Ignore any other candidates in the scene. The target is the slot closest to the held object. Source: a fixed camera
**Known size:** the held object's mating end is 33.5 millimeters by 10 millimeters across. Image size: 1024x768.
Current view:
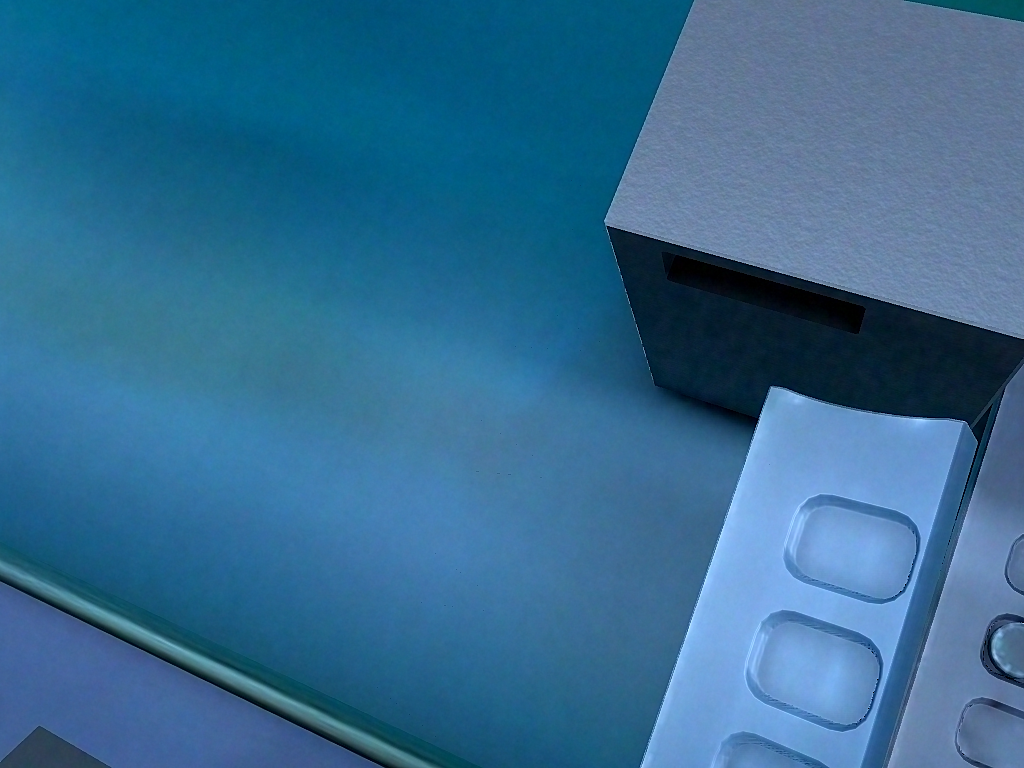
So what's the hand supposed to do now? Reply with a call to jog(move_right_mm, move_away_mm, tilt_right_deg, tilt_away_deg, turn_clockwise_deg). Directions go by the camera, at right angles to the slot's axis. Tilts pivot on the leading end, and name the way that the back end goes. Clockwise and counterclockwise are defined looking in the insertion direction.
jog(-24.4, 4.5, -1, -1, 21)
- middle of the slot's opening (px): (759, 292)
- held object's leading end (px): (870, 411)
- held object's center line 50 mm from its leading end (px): (779, 697)
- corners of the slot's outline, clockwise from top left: (660, 250), (866, 307), (858, 334), (666, 280)
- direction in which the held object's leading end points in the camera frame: [0.36, -0.91, 0.19]
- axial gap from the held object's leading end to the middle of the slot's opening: 16.5 mm
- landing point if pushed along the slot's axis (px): (899, 324)
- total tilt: 1 degree
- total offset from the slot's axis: 24.8 mm
